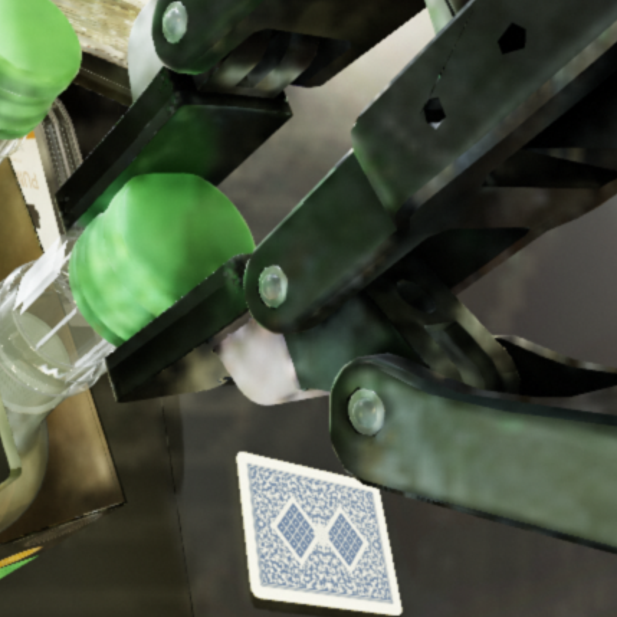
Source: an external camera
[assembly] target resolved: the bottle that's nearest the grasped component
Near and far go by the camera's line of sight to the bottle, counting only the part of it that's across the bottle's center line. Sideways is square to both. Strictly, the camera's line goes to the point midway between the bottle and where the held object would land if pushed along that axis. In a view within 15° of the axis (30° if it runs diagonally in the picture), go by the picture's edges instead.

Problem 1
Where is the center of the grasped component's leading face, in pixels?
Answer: (136, 288)
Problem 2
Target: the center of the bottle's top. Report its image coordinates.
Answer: (105, 278)
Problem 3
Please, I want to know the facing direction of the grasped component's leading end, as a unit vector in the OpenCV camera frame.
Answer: [-0.51, 0.38, 0.77]
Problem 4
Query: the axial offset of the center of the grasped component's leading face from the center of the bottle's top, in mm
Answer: 2.8
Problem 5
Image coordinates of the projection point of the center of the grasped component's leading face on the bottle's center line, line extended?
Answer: (114, 269)
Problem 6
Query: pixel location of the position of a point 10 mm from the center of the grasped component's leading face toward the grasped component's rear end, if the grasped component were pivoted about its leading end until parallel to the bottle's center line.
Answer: (171, 257)
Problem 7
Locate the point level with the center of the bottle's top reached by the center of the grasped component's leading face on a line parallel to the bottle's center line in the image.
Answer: (126, 296)
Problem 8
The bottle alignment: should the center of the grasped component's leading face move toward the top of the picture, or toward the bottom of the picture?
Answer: up
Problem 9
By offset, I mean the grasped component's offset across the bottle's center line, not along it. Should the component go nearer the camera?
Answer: Yes
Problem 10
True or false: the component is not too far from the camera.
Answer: False
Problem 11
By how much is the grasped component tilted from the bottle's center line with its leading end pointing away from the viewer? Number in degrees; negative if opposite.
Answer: 6
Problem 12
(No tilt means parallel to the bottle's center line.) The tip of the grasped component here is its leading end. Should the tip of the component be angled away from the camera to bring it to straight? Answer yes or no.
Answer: no
